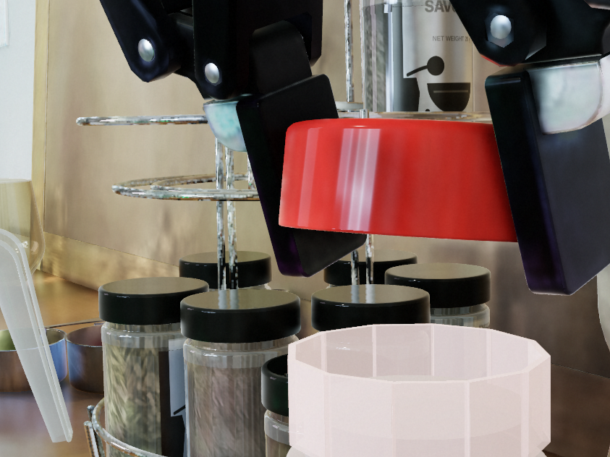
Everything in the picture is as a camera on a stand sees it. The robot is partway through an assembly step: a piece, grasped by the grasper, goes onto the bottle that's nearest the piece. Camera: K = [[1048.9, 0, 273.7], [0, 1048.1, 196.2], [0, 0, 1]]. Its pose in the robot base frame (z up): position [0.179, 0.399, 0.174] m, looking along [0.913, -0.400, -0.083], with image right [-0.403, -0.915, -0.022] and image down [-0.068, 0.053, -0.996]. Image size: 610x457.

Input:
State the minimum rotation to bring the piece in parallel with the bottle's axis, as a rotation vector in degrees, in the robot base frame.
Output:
[-6, -3, 0]

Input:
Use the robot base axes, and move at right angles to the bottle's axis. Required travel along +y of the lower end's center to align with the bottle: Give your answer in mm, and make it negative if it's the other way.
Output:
3.4

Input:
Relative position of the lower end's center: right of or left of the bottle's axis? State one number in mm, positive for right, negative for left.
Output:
1.9

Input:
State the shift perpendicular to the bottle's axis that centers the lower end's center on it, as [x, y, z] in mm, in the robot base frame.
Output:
[-1.9, 3.4, 0.0]

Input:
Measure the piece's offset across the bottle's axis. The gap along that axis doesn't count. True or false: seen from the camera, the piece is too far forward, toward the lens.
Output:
False

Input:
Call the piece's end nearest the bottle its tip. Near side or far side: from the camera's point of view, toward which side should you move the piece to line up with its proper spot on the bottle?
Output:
Near side

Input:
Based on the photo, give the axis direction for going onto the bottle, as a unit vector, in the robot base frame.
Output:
[0.00, 0.00, -1.00]

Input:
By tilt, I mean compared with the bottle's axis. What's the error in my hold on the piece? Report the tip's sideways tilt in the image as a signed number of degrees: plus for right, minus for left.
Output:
-4°

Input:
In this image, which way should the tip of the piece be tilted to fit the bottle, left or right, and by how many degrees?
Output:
Right, 4 degrees

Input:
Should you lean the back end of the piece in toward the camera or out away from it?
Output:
toward

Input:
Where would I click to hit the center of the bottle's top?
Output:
[415, 350]

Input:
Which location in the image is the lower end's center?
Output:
[424, 234]

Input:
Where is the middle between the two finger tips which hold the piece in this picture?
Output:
[440, 281]

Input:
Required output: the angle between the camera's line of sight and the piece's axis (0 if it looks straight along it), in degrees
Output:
89°

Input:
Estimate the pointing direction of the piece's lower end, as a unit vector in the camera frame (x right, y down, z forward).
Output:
[-0.06, 1.00, 0.00]

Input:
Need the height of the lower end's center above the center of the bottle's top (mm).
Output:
21.2 mm

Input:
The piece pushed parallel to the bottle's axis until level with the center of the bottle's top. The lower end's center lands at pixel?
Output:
[425, 345]
